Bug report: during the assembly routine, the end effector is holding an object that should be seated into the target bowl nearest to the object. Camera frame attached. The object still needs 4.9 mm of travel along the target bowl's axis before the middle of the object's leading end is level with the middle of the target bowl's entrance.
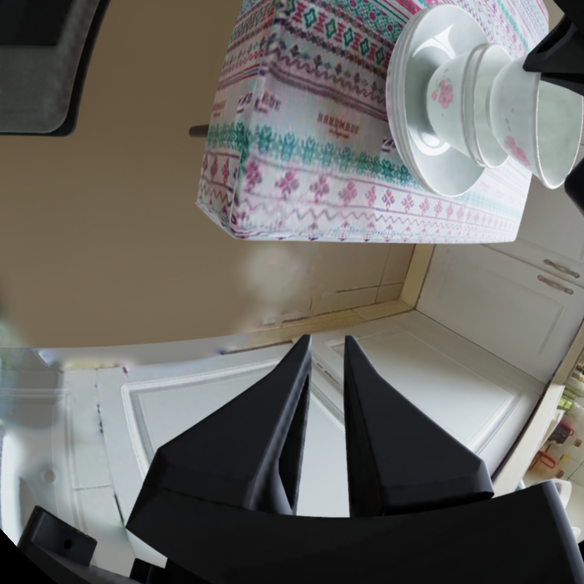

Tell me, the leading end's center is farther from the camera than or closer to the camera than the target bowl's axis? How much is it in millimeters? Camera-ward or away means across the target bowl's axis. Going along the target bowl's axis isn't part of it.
Can't tell exactly from this view: probably between 13.0 mm closer and 3.0 mm closer. A closer look or another angle would help.
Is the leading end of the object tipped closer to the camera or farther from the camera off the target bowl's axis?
farther
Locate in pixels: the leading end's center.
(502, 107)
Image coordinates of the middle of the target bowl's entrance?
(500, 107)
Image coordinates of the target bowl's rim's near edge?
(474, 104)
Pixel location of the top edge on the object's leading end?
(502, 75)
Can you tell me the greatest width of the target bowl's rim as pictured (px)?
119 px
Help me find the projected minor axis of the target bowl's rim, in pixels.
45 px
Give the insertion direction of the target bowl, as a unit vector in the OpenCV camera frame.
[-0.61, -0.31, 0.73]
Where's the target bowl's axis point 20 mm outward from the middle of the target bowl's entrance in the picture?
(522, 109)
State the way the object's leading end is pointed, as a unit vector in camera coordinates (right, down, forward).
[-0.48, -0.36, 0.80]
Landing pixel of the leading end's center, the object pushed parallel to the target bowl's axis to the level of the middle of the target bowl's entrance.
(497, 107)
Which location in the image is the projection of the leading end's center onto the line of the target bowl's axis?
(506, 107)
